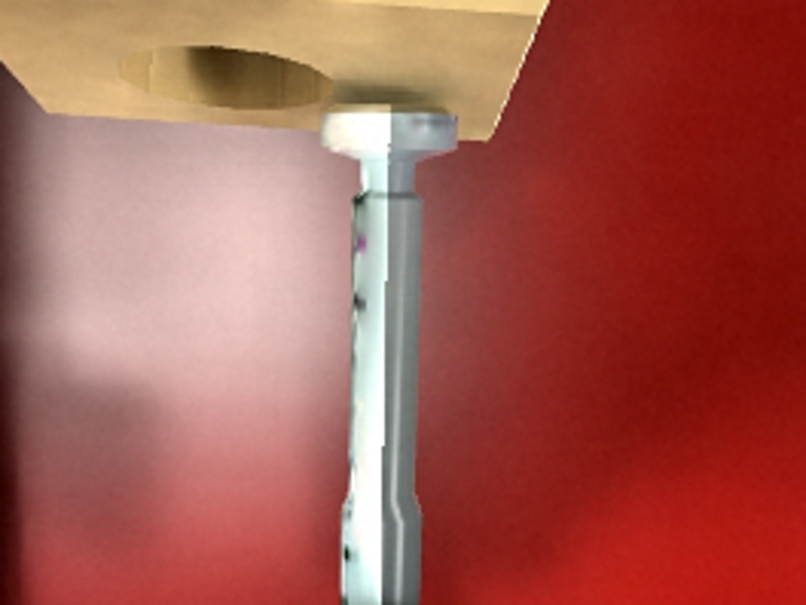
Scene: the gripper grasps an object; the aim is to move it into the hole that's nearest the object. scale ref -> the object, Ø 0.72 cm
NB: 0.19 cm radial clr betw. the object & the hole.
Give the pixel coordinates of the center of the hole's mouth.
(226, 80)
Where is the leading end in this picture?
(389, 105)
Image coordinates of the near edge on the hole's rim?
(220, 46)
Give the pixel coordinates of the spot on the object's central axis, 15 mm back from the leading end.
(379, 401)
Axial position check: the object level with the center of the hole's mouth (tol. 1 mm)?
yes
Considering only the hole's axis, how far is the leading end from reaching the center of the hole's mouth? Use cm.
0.07 cm
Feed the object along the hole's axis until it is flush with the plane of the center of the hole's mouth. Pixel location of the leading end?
(389, 91)
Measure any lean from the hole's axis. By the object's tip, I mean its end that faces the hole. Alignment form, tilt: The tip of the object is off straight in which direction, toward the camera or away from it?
The tip is off straight by 12.3° toward the camera.
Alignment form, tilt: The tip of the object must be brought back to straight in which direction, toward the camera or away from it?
The tip must be brought back 12.3° away from the camera.
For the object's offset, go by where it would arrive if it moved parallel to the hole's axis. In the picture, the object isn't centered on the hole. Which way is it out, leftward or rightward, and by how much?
Rightward, 8.4 mm
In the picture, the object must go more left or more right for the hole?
More left
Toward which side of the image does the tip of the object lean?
Left
